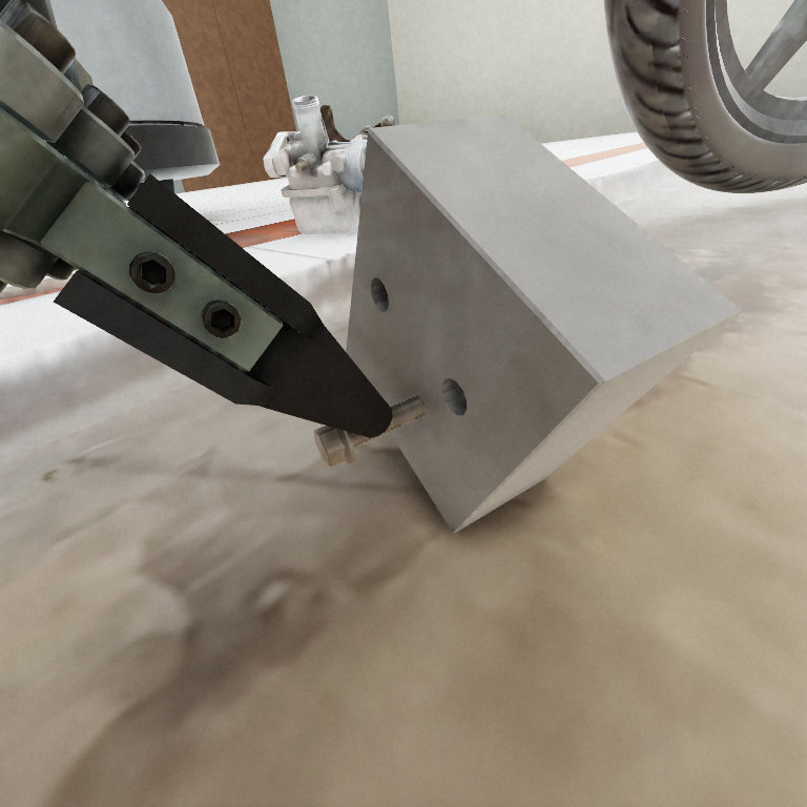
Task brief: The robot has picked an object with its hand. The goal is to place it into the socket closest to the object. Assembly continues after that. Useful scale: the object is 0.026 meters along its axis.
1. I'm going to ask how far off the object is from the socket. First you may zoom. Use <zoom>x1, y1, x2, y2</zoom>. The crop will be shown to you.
<zoom>290, 320, 480, 510</zoom>
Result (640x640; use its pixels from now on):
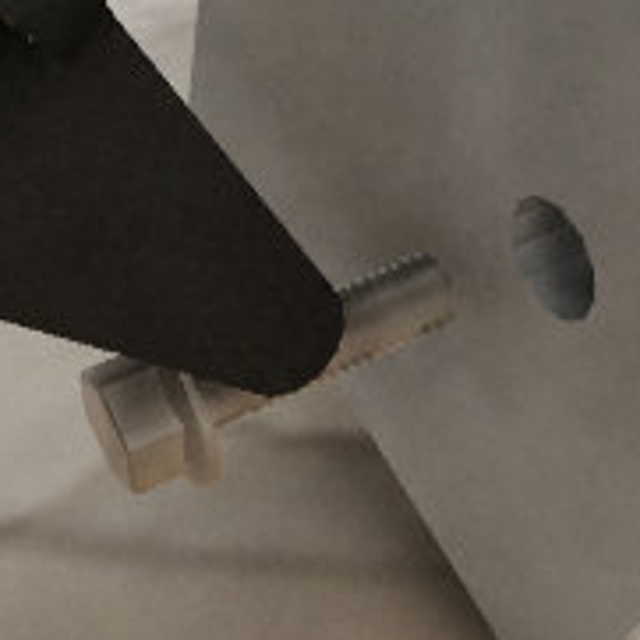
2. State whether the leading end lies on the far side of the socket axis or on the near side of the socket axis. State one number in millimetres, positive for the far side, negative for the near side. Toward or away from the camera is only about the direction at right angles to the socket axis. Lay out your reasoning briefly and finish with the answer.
Leading end at (439,286), socket at (551,259)
Gap along the axis ≈ 3.6 mm
Pushed straight in, it lands at (480,269)
Its miss has a component of 69.4 px to the far side
Scale that way ≈ 6.94 px/mm
Offset = 69.4 / 6.94 = 10.0 mm
Answer: 10.0
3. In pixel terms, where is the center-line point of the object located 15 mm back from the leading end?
(258,365)
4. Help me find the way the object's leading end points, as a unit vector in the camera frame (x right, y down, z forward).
[0.85, -0.36, 0.40]
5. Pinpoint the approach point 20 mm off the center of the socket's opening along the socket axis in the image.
(295,372)
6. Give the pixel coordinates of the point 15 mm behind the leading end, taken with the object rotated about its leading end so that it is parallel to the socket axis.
(259,365)
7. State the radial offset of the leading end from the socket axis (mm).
10.1
